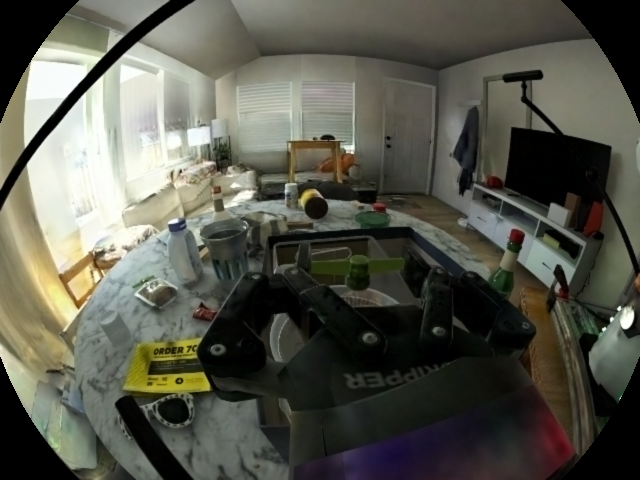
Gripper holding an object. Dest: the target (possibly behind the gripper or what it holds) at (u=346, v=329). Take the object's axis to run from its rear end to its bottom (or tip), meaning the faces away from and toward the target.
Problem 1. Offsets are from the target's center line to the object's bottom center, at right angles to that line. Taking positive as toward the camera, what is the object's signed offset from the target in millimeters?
-11.6 mm
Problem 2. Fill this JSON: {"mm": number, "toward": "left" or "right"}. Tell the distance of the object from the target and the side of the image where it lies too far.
{"mm": 4.9, "toward": "right"}
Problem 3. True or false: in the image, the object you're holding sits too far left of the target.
False
